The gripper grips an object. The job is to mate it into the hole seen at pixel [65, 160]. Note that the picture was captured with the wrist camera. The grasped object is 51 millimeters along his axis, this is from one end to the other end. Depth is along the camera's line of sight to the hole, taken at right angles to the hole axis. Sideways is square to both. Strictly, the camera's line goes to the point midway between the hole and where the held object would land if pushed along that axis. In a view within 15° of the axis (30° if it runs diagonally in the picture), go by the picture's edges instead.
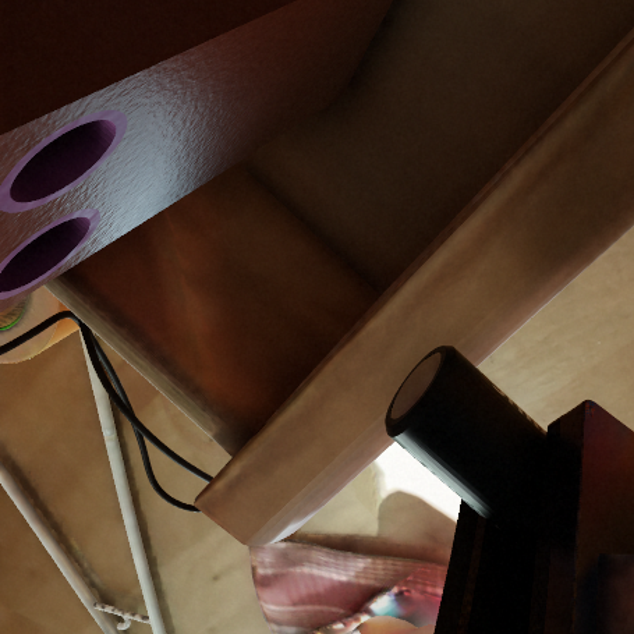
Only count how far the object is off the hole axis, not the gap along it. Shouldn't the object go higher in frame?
No
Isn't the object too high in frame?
Yes
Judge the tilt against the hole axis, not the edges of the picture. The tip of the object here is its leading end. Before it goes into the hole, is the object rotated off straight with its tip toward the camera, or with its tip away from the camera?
It's rotated with its tip toward the camera.
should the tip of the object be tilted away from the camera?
yes
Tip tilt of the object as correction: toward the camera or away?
As correction, the tip should be tilted 15° away from the camera.
